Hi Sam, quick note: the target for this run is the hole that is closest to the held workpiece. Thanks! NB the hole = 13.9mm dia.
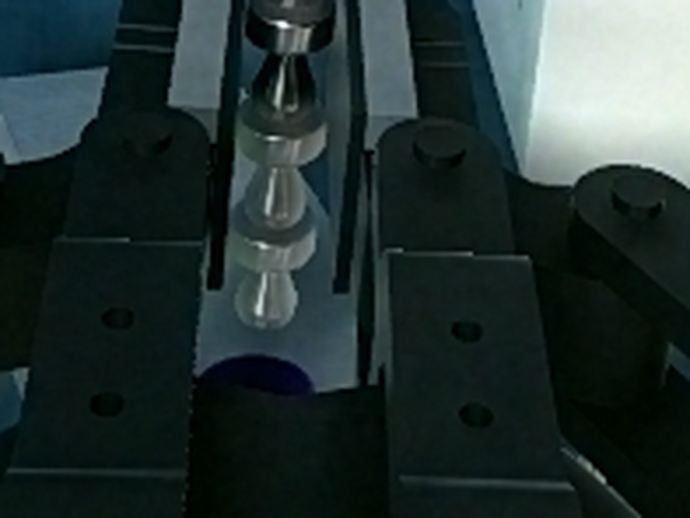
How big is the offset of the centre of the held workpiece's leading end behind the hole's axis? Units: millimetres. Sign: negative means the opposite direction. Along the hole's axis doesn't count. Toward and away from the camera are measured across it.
4
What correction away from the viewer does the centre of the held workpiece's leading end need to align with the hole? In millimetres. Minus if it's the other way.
-4
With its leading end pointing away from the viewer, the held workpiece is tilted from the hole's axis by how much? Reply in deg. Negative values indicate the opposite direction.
8
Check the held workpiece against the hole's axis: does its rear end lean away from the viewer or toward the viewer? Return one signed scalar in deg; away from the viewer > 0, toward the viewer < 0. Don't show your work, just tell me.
-8
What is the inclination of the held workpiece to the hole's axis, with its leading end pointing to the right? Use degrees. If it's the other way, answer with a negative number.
-1
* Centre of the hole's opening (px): (254, 390)
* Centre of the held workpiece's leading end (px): (264, 315)
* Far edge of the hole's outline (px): (257, 357)
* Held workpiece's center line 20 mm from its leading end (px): (275, 188)
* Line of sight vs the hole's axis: 54°
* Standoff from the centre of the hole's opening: 8 mm
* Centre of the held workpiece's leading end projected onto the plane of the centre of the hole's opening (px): (261, 372)
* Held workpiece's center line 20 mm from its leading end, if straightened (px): (273, 175)
